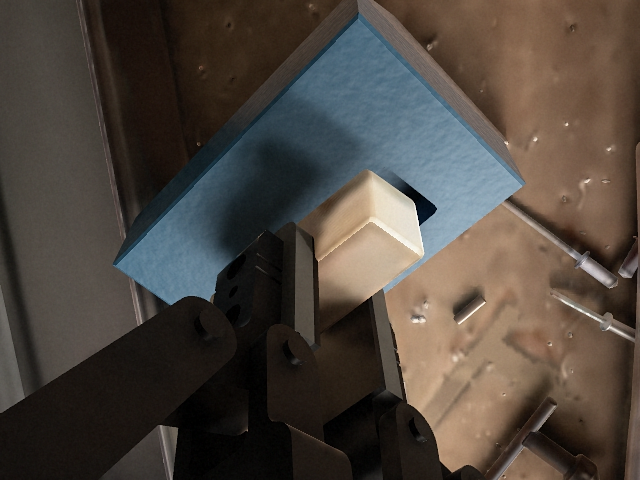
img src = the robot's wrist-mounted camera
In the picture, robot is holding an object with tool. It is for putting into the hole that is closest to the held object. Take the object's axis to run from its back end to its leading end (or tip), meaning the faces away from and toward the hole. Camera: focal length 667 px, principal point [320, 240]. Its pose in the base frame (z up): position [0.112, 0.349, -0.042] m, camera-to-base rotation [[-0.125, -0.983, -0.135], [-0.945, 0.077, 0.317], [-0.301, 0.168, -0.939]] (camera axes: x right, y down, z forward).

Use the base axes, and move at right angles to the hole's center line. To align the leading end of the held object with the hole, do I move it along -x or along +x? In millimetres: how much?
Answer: -x, 9.8 mm

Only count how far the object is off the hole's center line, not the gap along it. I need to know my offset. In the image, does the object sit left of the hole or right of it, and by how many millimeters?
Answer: Left of it, 6.0 mm

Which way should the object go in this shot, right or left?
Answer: It should go right.

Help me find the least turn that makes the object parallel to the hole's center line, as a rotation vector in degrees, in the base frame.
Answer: [0, 7, 1]

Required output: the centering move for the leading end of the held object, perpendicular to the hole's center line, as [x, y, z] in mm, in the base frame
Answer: [-9.8, -3.1, -5.3]

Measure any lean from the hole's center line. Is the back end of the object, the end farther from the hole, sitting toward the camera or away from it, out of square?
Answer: Away from it

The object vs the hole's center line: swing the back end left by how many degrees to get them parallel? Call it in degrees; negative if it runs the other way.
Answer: +1

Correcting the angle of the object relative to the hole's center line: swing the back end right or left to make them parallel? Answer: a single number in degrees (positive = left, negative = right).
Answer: +1

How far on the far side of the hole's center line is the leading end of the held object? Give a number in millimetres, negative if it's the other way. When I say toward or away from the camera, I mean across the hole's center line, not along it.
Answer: -9.9

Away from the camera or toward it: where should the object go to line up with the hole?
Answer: Away from it

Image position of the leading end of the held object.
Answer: [307, 252]

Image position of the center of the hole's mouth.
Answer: [329, 257]

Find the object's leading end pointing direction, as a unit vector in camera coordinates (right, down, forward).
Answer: [-0.01, -0.63, 0.78]

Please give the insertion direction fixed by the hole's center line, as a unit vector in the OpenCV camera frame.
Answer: [0.02, -0.53, 0.85]

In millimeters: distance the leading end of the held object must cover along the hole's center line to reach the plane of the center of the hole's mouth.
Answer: 12.6 mm

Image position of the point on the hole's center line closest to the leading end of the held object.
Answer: [329, 284]

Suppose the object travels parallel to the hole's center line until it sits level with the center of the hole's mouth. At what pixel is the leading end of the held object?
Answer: [308, 226]
